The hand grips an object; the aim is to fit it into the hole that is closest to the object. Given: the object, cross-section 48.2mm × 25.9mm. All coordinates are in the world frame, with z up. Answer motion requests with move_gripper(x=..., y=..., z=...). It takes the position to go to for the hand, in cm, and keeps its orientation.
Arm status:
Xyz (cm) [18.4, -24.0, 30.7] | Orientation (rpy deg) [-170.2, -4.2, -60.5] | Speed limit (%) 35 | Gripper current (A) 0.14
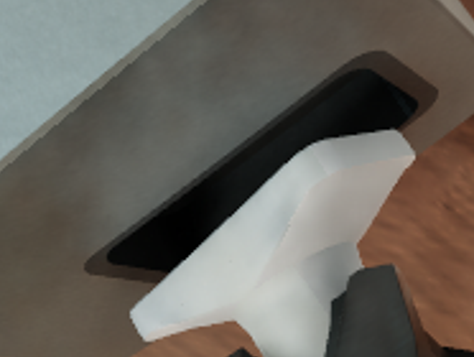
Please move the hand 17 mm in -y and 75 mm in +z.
move_gripper(x=18.4, y=-25.7, z=38.2)
